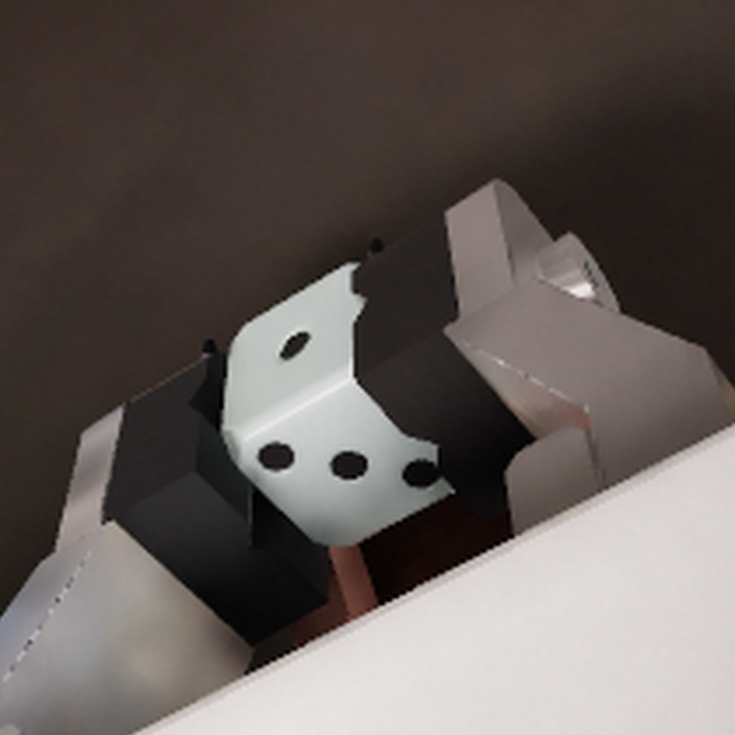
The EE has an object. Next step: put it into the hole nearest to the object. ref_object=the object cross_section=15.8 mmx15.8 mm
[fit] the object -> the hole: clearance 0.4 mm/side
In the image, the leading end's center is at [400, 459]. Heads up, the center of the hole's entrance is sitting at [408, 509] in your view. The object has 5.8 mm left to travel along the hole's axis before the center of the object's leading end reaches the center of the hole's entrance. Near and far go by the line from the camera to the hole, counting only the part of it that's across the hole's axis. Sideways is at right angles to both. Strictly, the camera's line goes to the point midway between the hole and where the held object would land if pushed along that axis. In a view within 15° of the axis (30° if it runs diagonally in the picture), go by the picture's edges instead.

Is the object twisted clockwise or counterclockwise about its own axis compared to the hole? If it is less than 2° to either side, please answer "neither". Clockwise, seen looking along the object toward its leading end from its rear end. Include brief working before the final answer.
Across its leading end, its midline runs from [328, 498] to [476, 418]
Matched to the hole, that would run from [329, 507] to [474, 409]
So it's rolled about 9° clockwise
Answer: clockwise
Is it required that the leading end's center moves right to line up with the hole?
no
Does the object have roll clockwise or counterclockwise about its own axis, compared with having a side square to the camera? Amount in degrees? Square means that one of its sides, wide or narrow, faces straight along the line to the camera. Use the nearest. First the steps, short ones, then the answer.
Across its leading end, its midline runs from [328, 498] to [476, 418]
Square to the camera, that would run from [335, 523] to [464, 396]
So it's rolled about 26° clockwise
Answer: clockwise, 26°
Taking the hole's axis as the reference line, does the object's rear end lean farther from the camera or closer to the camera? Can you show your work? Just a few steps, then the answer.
If it were straight, the object would be seen about 38° from end-on
It's seen about 55° from end-on
Its rear end leans 55 - 38 = 17° farther from the camera, so its leading end points closer to the camera
Answer: farther
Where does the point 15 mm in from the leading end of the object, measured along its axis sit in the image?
[299, 349]
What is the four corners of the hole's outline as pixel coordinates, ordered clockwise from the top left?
[307, 482], [456, 395], [521, 539], [355, 633]
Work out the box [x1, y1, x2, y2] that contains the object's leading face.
[327, 360, 484, 566]
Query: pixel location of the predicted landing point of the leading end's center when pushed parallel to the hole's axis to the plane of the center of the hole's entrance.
[428, 488]
